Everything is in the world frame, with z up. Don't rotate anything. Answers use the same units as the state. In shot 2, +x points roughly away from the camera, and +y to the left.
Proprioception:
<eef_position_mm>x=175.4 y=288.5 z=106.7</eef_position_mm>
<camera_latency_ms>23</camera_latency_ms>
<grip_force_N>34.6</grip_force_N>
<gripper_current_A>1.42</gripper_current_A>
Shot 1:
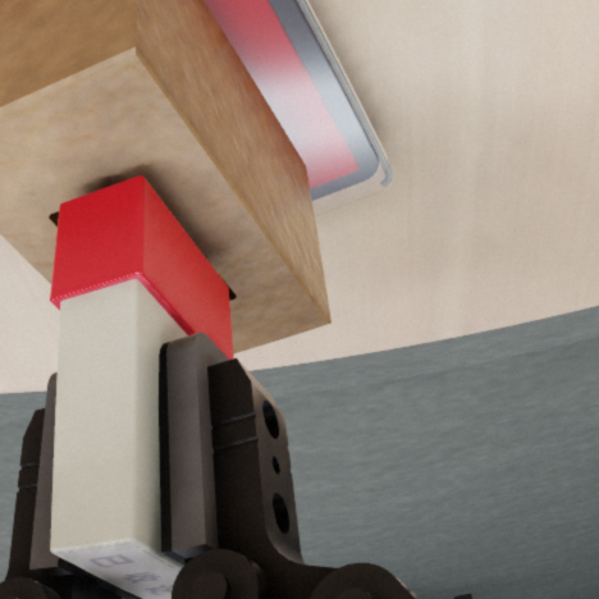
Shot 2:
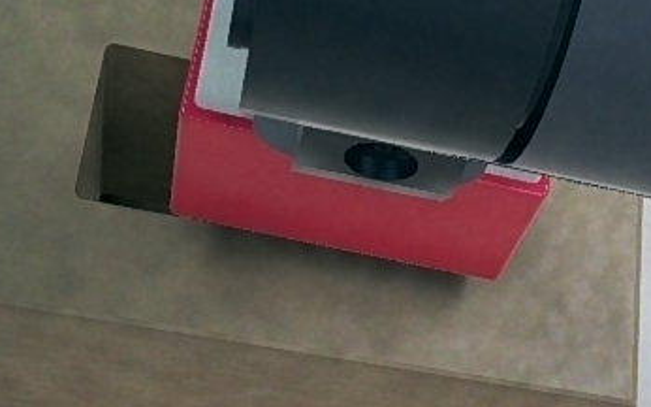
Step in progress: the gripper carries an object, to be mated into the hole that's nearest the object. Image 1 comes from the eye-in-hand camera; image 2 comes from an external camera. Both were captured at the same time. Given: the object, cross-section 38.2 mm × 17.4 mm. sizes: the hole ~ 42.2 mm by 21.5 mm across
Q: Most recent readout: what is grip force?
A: 34.6 N
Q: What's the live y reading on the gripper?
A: 288.5 mm
